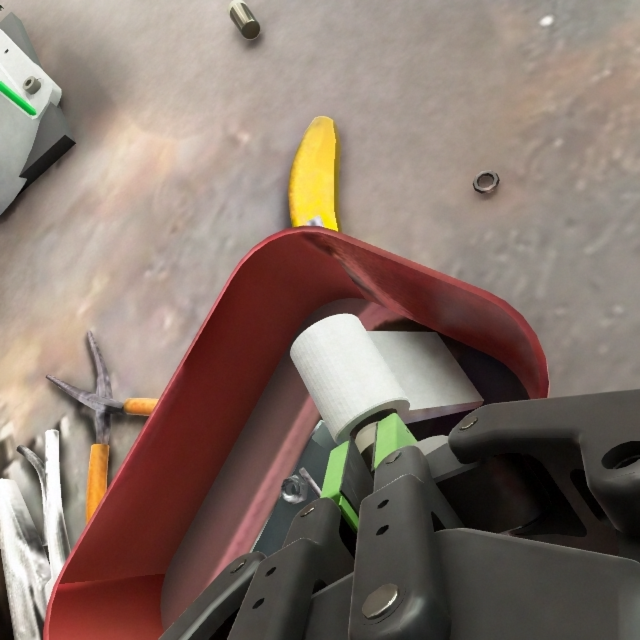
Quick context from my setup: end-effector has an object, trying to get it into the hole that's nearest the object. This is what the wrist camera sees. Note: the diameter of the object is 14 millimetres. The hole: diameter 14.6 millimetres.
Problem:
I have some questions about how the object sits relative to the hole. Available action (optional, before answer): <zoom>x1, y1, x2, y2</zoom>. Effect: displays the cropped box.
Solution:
<zoom>310, 380, 420, 490</zoom>
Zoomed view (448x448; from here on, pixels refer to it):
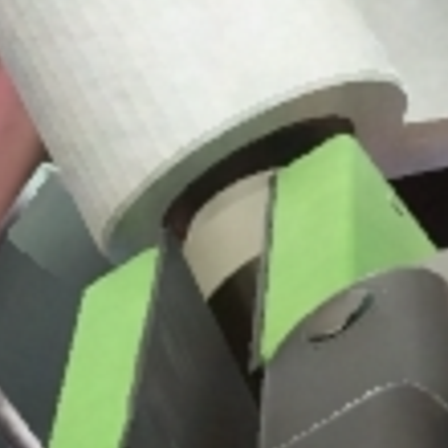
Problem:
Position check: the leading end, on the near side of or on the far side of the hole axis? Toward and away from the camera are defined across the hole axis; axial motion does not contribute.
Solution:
near side
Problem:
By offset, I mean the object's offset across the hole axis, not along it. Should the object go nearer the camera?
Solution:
No
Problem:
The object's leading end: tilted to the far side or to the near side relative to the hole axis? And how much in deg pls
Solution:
6° to the far side
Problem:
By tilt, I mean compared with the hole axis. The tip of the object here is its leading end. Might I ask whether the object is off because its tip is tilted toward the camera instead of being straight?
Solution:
No
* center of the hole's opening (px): (259, 179)
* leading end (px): (250, 207)
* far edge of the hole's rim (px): (273, 206)
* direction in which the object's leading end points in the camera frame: [-0.36, -0.72, 0.59]
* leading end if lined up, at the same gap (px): (273, 205)
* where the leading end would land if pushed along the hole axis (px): (236, 180)
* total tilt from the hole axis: 6°
